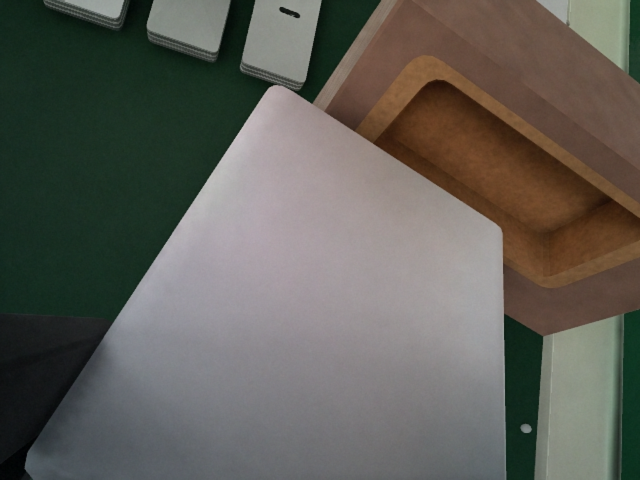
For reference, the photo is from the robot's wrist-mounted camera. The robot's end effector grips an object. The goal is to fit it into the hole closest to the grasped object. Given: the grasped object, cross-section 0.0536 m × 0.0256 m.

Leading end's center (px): [362, 198]
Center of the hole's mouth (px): [499, 195]
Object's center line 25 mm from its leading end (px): [333, 297]
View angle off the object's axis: 44°
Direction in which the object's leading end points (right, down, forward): [0.26, -0.73, 0.63]
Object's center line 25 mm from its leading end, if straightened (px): [327, 300]
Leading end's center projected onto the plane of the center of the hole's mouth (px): [371, 171]
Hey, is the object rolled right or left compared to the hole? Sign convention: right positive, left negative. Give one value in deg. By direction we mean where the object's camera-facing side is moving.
1
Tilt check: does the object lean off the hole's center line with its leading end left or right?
Left
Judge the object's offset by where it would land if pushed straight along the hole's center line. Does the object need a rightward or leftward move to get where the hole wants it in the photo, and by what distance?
Rightward, 26.5 mm
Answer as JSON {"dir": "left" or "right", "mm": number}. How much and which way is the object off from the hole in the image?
{"dir": "left", "mm": 26.5}
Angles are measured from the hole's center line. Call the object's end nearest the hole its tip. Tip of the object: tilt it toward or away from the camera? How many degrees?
Toward, 3°
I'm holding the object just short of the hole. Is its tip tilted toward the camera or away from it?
Away from the camera.
